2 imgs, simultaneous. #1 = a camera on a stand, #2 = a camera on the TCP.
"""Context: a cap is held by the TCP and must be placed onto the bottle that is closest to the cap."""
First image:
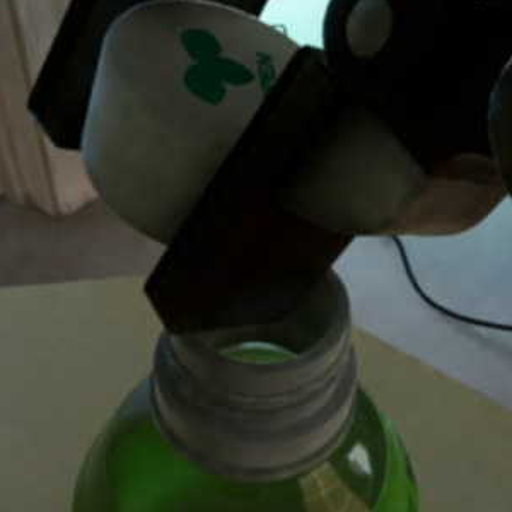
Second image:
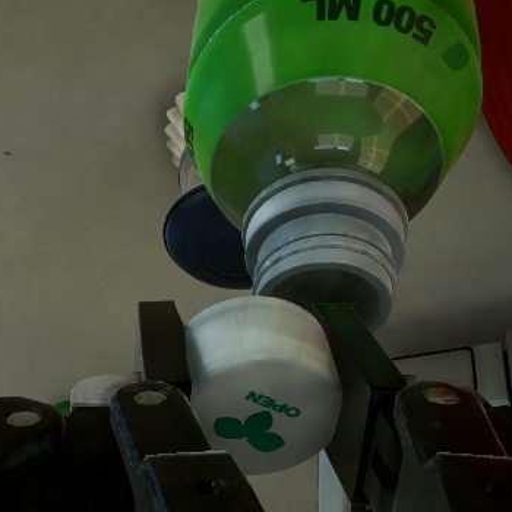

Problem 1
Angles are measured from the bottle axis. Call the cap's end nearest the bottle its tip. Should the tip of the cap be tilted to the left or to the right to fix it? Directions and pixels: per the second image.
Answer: The tip should be tilted to the right.
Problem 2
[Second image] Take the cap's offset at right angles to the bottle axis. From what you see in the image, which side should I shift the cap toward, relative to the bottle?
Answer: The right
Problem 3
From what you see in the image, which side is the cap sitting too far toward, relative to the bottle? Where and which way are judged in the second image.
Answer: The left
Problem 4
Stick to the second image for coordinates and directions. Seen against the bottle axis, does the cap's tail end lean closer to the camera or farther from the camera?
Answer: Closer
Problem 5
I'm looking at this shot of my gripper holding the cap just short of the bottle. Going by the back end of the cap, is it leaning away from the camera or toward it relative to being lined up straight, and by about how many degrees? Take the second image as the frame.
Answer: Toward the camera, 13°
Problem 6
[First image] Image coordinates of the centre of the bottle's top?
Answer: (260, 301)
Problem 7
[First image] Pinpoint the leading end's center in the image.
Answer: (195, 177)
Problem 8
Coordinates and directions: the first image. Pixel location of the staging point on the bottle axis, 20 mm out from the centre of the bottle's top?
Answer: (263, 190)
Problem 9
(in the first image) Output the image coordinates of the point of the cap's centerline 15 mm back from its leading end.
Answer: (228, 86)
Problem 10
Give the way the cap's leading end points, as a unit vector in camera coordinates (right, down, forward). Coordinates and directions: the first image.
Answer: [-0.39, 0.58, 0.71]
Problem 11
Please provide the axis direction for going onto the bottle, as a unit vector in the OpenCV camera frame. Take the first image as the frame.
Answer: [-0.11, 0.62, 0.78]
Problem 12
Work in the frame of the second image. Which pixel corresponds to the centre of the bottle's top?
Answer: (322, 307)
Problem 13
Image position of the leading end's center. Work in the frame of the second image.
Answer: (245, 357)
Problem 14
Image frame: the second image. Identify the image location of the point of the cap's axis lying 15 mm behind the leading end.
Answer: (257, 412)
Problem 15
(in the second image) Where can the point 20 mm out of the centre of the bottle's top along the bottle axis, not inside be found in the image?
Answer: (321, 392)
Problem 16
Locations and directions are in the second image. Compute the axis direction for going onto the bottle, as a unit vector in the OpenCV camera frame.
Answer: [0.17, -0.82, 0.55]
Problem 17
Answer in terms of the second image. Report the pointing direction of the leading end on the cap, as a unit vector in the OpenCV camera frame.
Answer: [0.01, -0.67, 0.74]
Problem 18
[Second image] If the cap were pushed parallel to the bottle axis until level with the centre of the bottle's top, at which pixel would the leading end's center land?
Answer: (249, 306)
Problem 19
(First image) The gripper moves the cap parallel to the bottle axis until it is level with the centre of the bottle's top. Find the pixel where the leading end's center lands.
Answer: (199, 246)
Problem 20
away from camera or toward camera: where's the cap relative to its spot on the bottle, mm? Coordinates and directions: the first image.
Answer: away from camera, 11 mm
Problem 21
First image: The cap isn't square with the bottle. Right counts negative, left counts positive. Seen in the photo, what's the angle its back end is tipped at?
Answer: -17°
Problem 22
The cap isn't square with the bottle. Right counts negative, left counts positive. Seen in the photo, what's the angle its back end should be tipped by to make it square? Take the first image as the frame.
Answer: 17°
